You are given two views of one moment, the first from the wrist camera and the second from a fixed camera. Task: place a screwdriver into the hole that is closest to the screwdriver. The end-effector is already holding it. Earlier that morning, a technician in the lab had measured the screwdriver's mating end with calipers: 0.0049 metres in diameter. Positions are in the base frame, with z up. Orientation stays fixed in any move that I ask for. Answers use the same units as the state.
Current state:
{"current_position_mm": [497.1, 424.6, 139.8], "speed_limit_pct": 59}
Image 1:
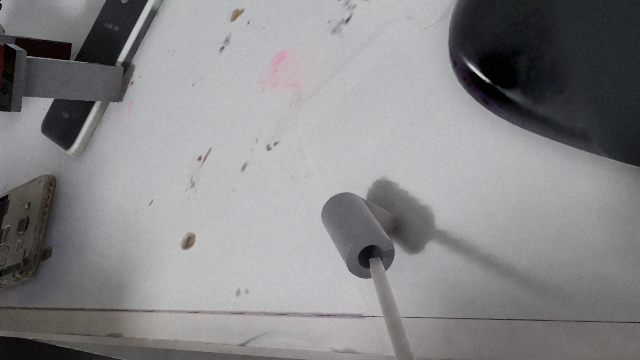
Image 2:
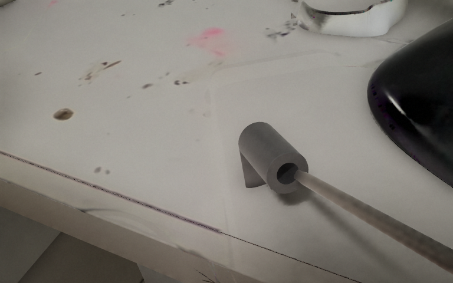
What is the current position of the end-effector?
[497.1, 424.6, 139.8]
